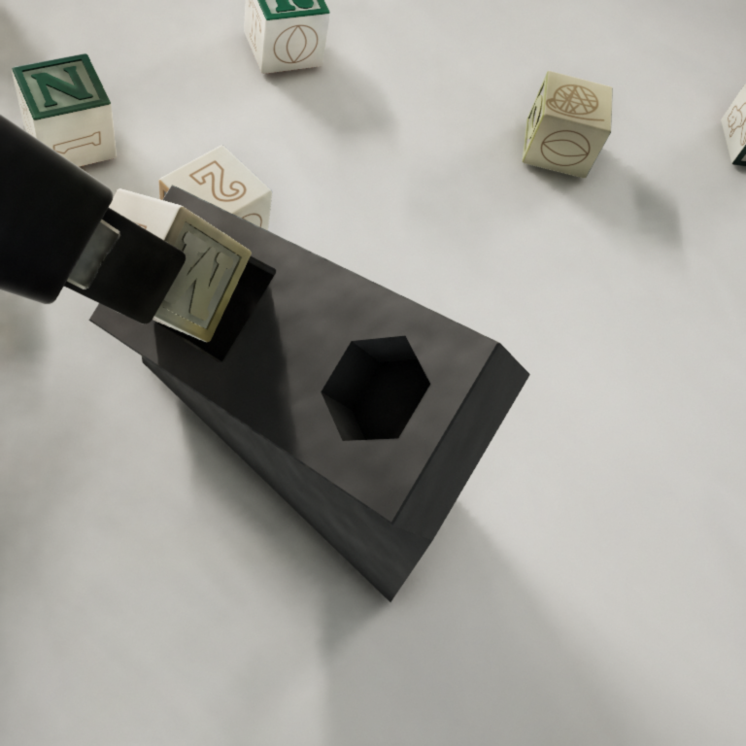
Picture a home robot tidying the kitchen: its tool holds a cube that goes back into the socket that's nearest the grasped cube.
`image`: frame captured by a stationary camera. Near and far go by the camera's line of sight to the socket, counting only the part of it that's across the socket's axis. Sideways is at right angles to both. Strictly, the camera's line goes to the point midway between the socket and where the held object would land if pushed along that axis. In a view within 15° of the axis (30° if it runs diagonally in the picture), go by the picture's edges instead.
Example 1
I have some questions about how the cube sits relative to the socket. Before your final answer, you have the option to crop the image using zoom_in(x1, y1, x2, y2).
zoom_in(120, 140, 390, 410)
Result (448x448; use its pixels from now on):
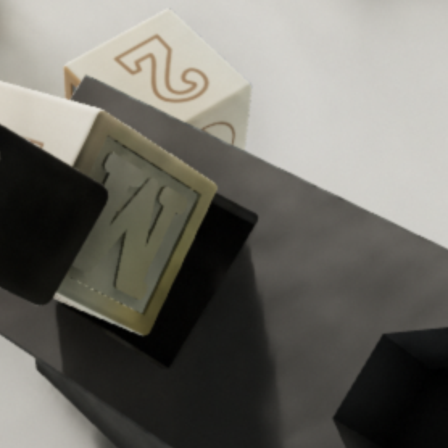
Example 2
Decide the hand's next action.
Tilt the cube's back end 2° toward the top of the picture and 5° nearer to the camera, pivoting on its leading end. Twist it 6° clockwise, as seen from its back end. Move the cube 4.1 mm nearer to the camera. Then slide it straight in.
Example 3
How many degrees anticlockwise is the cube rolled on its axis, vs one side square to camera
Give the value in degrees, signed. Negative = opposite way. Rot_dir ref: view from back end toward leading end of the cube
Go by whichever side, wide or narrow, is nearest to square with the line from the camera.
6
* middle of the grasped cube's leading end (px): (131, 242)
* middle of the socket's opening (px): (154, 259)
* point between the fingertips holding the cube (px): (11, 210)
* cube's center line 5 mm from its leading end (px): (112, 231)
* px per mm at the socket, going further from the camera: 4.0
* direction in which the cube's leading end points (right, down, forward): [0.53, 0.31, 0.79]
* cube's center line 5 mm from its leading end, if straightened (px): (114, 231)
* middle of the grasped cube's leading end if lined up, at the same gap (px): (143, 253)
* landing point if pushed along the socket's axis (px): (141, 249)
